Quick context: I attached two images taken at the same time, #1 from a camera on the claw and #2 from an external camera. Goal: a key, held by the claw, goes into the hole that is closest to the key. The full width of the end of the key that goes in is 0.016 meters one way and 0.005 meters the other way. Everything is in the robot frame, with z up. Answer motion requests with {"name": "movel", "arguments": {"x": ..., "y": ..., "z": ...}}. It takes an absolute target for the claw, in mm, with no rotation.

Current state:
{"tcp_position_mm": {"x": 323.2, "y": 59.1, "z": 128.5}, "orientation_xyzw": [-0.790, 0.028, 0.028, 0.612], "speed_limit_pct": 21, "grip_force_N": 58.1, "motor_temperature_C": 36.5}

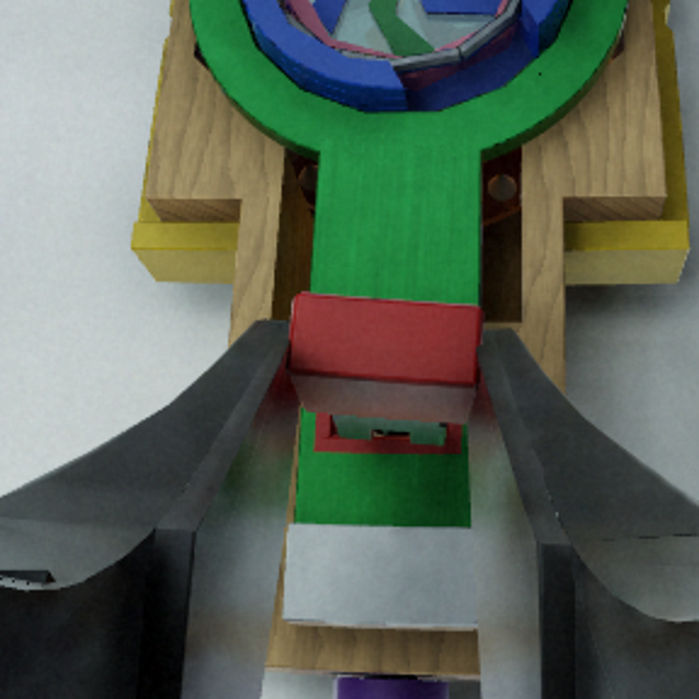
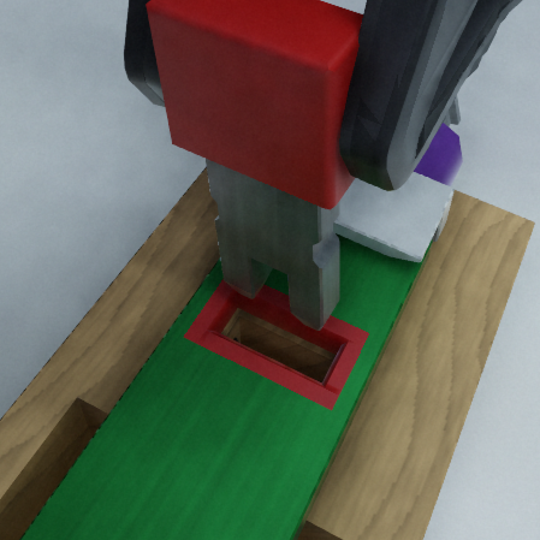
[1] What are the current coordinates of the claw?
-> {"x": 323.2, "y": 59.1, "z": 128.5}
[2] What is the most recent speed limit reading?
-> 21%
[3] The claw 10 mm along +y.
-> {"name": "movel", "arguments": {"x": 323.2, "y": 69.1, "z": 128.5}}
